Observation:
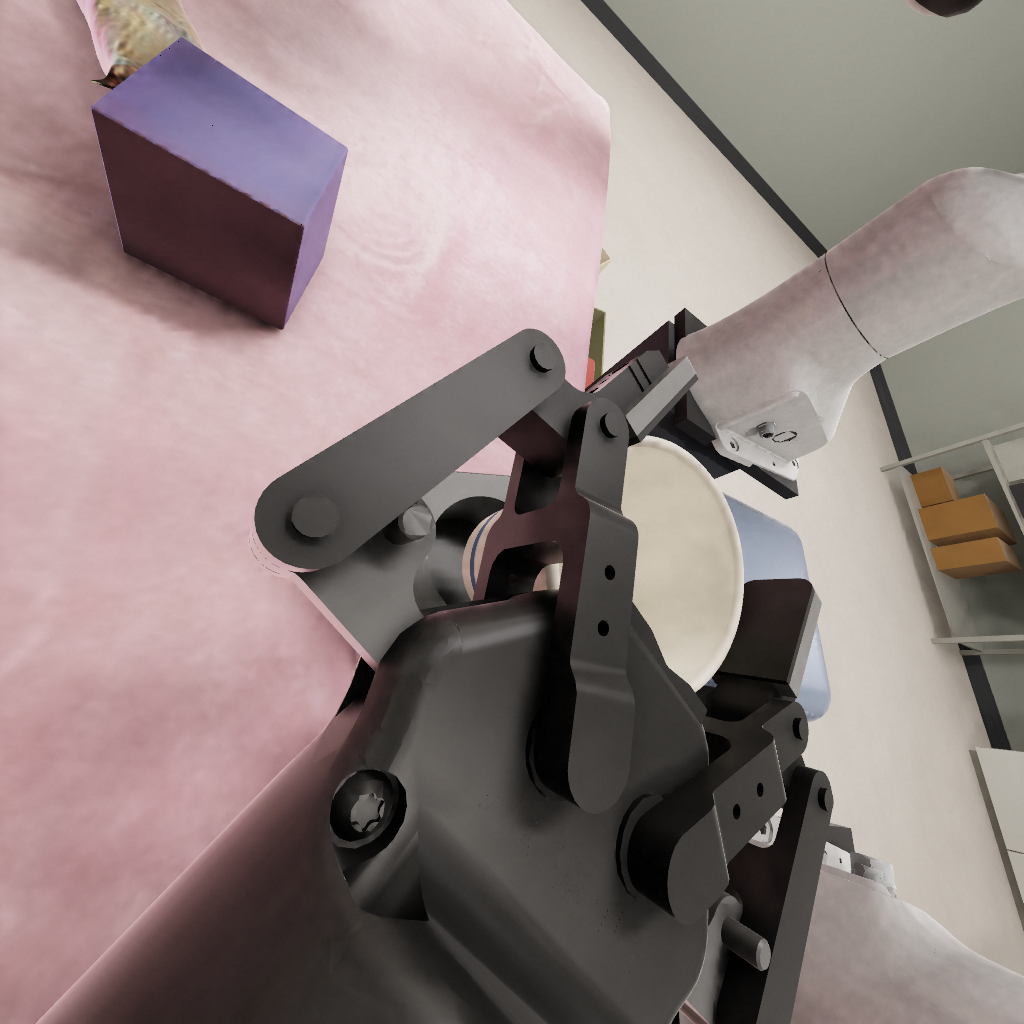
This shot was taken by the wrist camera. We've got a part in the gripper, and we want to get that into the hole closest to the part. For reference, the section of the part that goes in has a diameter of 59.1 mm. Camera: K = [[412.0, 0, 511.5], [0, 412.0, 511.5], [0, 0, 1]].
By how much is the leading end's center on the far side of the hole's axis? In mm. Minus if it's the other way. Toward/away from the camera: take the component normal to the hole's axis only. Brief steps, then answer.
Leading end at (515, 566), hole at (490, 558)
Gap along the axis ≈ 12.1 mm
Pushed straight in, it lands at (502, 571)
Its miss has a component of 5.8 px away from the camera
Scale that way ≈ 1.8 px/mm
Offset = 5.8 / 1.8 = 3.2 mm
So: 3.2
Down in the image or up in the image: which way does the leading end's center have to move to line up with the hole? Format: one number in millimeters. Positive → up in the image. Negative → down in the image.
7.7
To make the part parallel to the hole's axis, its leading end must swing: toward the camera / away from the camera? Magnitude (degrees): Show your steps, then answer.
Leading end at (515, 566)
50 mm back along its center line: (584, 565)
If it were straight, that would be at (589, 538)
The difference has a component of 12.7 px toward the camera
At about 2.08 px/mm, that's 12.7 / 2.08 = 6.1 mm
Its tail end leans asin(6.1 / 50) = 7° that way, so its leading end points away from the camera
So: 7 degrees toward
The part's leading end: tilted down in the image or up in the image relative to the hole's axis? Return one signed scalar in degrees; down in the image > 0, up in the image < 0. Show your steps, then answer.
Leading end at (515, 566)
50 mm back along its center line: (584, 565)
If it were straight, that would be at (589, 538)
The difference has a component of 22.9 px down in the image
At about 2.89 px/mm, that's 22.9 / 2.89 = 7.9 mm
Its tail end leans asin(7.9 / 50) = 9° that way, so its leading end points up in the image
So: -9
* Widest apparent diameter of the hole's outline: 132 px
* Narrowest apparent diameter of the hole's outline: 113 px
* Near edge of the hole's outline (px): (432, 581)
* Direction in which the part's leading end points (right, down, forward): [-0.47, 0.12, 0.87]
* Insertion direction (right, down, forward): [-0.52, 0.30, 0.80]
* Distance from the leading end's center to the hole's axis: 8.4 mm
